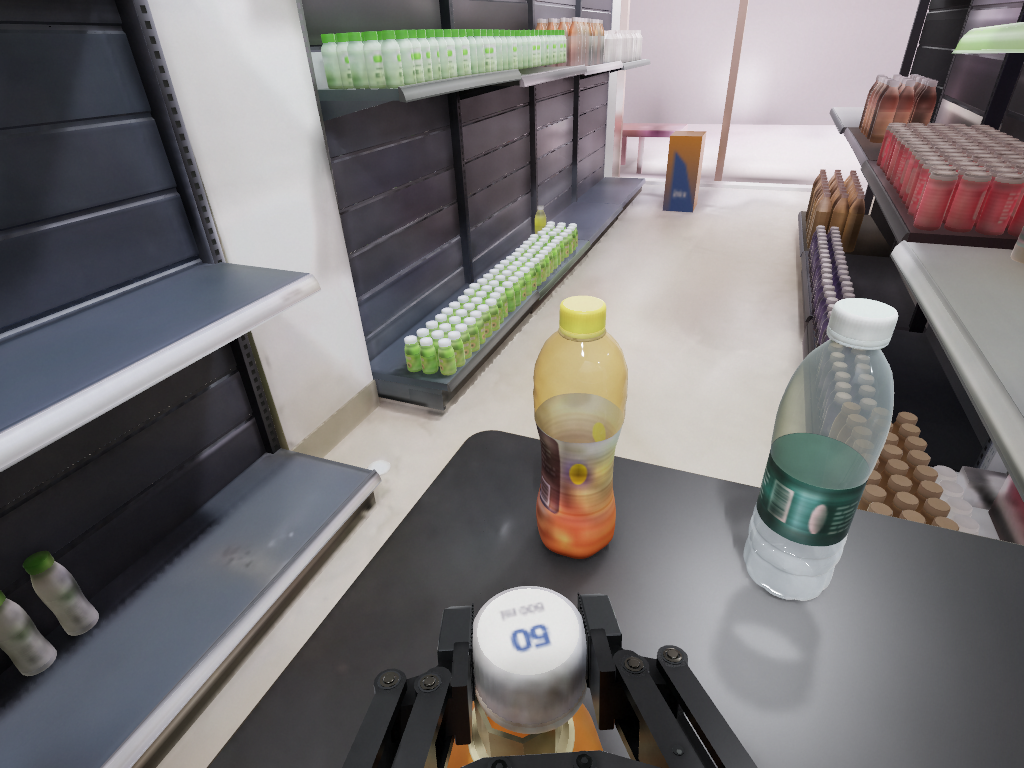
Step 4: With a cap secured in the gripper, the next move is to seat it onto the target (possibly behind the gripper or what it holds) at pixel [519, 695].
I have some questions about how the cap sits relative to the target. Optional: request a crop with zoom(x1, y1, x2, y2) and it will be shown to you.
zoom(440, 588, 620, 768)
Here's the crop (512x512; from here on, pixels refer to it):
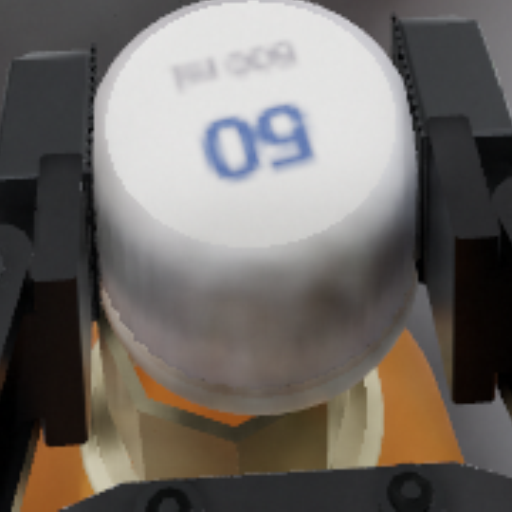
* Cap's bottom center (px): (257, 255)
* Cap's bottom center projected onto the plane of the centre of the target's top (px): (259, 302)
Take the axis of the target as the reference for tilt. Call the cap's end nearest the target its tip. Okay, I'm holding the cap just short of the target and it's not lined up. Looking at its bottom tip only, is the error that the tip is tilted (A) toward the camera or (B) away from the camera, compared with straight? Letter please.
A
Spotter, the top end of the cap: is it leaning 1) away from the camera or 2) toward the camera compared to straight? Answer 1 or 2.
1
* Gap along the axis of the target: 8.3 mm
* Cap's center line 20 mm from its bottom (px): (250, 119)
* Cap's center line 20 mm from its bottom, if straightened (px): (253, 132)
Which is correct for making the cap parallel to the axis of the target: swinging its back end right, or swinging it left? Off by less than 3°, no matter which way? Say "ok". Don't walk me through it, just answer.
ok
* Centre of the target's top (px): (224, 306)
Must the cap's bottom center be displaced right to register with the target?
No
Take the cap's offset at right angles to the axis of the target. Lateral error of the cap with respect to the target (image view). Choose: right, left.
Right
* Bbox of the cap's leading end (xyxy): [98, 120, 418, 416]
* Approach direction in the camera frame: [0.04, 0.85, 0.52]
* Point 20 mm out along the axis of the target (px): (218, 189)
